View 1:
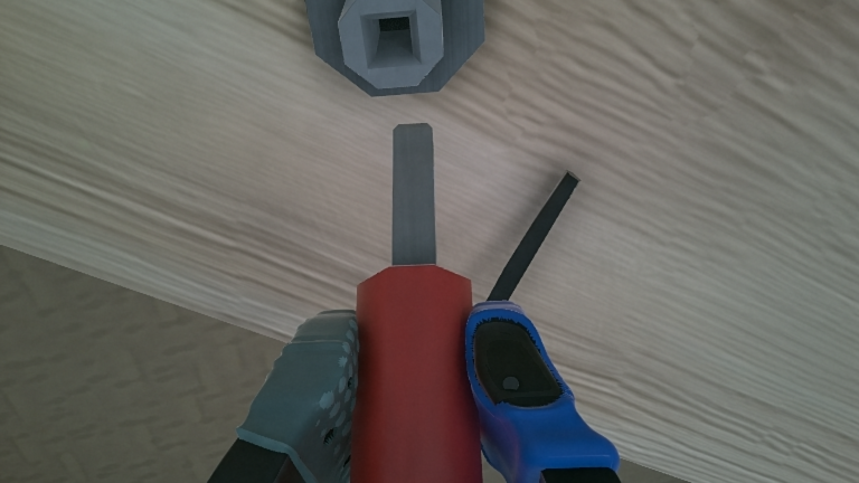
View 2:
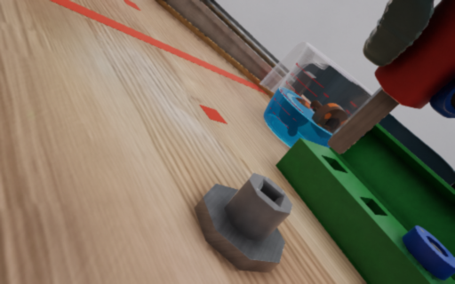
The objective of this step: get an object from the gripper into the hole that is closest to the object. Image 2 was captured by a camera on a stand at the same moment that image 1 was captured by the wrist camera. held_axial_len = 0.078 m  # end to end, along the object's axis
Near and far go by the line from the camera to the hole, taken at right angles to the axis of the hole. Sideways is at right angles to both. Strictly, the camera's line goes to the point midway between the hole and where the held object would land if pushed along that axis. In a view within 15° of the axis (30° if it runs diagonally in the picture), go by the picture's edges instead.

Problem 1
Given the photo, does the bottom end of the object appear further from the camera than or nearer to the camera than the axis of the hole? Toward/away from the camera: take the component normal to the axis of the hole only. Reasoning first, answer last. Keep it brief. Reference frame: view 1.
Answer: View 1: leading end at [413, 132], hole at [391, 40]
View 2: leading end at [335, 145], hole at [271, 192]
Let g be the gap along the axis, d the offset away from view 1's camera, and s the offset to the right in view 1
s ≈ 6.8 mm
In view 1 it looks 16.4 mm out along the axis: 0.35 g + 0.94 d - 0.06 s = 16.4
In view 2 it looks 31.6 mm out along the axis: 0.92 g - 0.39 d - 0.04 s = 31.6
Solving: g = 36.5 mm, d = 4.3 mm
=> Further

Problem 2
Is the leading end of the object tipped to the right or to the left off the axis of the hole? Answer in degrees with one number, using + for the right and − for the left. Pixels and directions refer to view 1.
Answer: -4

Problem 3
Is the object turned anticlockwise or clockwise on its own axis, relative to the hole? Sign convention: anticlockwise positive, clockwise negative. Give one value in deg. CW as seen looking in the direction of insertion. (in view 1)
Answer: -2

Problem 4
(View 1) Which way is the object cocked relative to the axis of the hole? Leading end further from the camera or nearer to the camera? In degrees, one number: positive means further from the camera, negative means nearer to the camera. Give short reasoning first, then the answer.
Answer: If it were straight, the object would be seen about 28° from end-on
It's seen about 51° from end-on
Its tail end leans 51 - 28 = 23° further from the camera, so its leading end points nearer to the camera
=> -23
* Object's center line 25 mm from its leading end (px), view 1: [414, 242]
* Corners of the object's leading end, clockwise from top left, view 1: [393, 121], [430, 119], [432, 142], [397, 144]
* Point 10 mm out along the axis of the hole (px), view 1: [388, 56]
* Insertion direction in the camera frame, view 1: [0.01, -0.60, 0.80]
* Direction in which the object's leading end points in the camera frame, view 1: [-0.02, -0.87, 0.50]
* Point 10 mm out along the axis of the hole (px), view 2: [285, 177]
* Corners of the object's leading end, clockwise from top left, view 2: [330, 136], [344, 147], [339, 156], [325, 144]
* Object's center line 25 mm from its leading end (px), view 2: [378, 105]
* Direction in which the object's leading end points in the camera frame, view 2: [-0.40, 0.59, 0.70]
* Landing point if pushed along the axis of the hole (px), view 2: [279, 205]
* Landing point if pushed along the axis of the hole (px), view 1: [417, 61]
